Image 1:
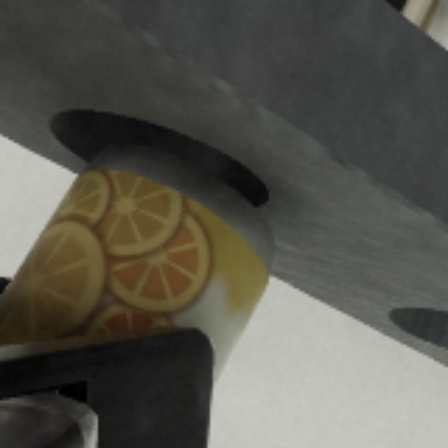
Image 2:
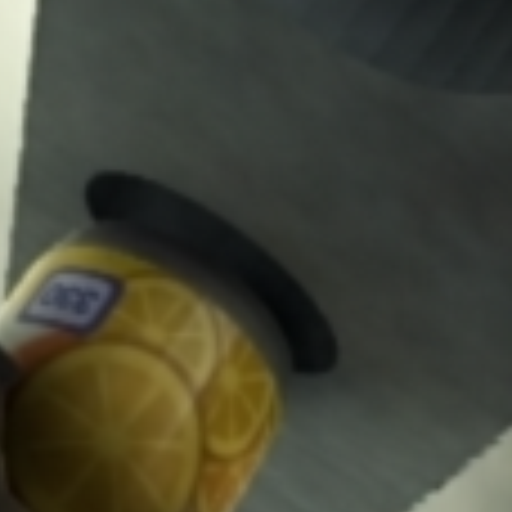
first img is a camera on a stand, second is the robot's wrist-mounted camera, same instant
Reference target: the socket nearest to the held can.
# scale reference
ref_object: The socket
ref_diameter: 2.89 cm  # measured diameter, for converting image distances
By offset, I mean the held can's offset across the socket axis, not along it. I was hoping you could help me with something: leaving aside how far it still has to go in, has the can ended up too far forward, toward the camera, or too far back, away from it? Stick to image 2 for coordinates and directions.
back
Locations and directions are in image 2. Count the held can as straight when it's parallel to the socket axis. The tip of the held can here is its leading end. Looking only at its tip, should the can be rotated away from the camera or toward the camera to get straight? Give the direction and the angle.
Toward the camera, 14°
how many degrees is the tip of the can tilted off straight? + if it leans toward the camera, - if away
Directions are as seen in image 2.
-14°
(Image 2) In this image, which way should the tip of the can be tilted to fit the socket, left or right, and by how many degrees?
Right, 2 degrees
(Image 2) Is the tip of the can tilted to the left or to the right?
The tip is tilted to the left.
